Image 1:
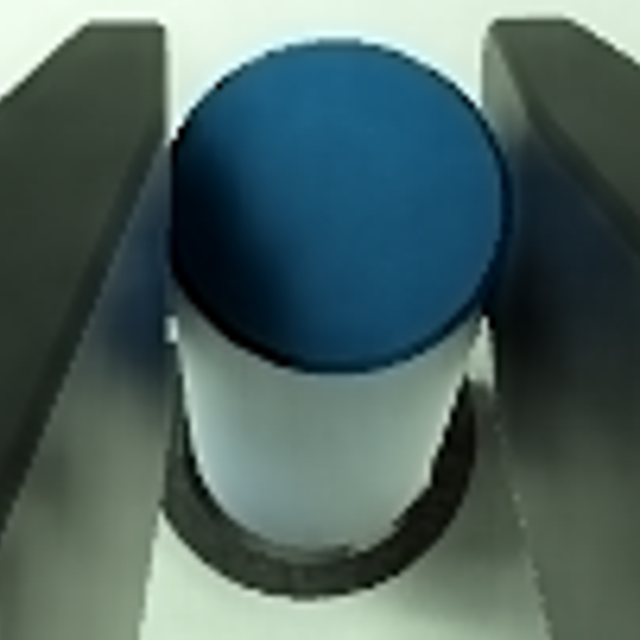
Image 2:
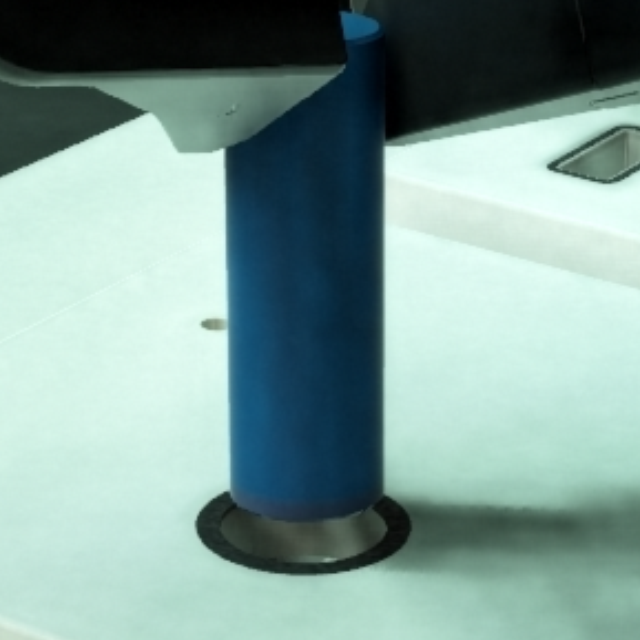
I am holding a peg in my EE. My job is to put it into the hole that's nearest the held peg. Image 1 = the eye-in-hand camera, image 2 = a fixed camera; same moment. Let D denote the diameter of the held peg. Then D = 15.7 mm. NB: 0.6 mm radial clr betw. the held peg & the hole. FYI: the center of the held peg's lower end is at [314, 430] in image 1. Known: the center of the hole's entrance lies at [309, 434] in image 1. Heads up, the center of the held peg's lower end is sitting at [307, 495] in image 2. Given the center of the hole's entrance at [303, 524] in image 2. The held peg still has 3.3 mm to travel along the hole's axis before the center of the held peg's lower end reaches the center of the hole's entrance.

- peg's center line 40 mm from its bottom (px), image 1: [330, 257]
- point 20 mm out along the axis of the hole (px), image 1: [315, 394]

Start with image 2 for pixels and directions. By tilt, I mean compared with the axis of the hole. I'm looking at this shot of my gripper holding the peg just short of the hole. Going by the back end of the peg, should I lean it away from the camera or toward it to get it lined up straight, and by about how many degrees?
Toward the camera, 5.0°

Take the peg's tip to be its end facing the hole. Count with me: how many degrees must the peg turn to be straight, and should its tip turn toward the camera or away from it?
5.0 degrees, away from the camera.
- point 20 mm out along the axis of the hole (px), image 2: [306, 346]
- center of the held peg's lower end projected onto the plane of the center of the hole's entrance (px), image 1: [313, 436]
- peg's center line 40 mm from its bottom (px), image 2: [304, 115]

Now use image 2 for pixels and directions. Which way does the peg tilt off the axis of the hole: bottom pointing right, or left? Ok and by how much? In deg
right, 1.3 degrees

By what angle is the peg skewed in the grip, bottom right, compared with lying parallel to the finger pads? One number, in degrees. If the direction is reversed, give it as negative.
2.1
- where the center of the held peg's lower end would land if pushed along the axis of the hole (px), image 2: [306, 524]

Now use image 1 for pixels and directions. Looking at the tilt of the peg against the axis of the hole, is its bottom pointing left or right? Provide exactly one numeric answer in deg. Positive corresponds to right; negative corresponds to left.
-0.1
